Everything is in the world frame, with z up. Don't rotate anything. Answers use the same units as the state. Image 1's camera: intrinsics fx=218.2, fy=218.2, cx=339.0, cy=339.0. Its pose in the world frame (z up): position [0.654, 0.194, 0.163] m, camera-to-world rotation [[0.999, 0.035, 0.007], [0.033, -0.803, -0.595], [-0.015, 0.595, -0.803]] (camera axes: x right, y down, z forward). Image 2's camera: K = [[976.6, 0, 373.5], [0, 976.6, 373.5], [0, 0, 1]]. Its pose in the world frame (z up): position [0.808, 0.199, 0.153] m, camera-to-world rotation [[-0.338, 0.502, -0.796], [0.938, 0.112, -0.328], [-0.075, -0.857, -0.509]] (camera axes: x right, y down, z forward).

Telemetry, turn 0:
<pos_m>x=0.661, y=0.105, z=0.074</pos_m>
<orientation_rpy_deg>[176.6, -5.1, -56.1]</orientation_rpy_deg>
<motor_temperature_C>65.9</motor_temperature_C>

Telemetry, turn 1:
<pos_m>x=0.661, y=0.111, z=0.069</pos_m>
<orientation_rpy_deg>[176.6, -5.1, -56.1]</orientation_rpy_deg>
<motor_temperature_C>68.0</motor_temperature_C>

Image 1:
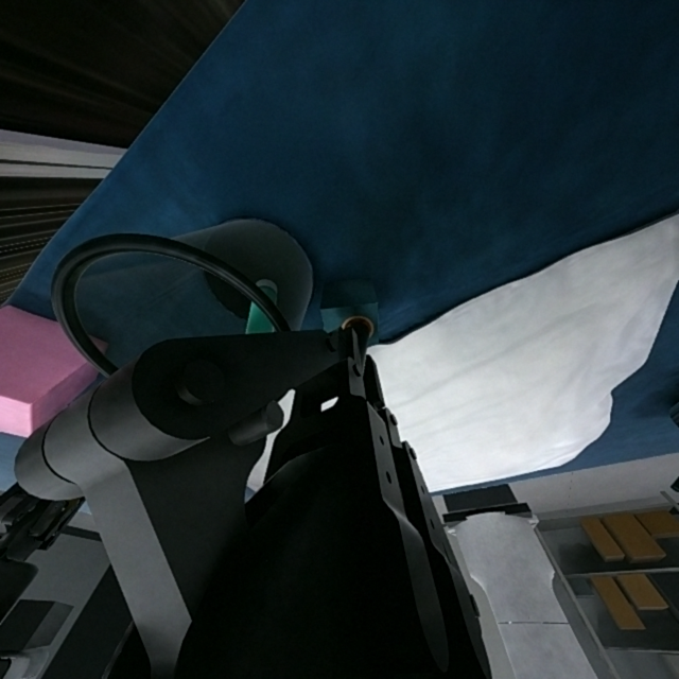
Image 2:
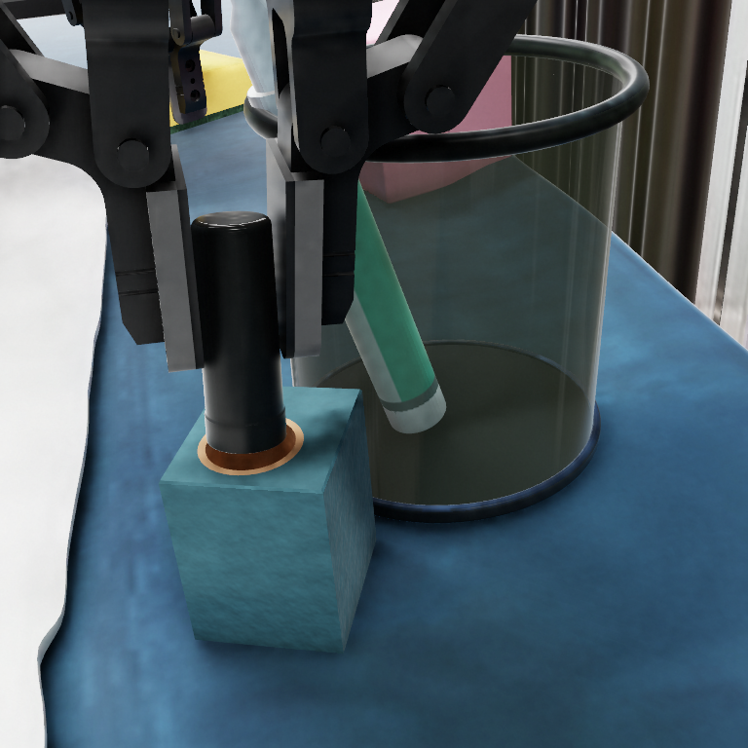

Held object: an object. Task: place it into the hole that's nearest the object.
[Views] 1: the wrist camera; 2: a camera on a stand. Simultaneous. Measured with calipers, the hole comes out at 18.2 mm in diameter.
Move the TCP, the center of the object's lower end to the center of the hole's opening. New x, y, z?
x=0.661, y=0.111, z=0.067
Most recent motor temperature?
68.0 C
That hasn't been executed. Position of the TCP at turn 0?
x=0.661, y=0.105, z=0.074
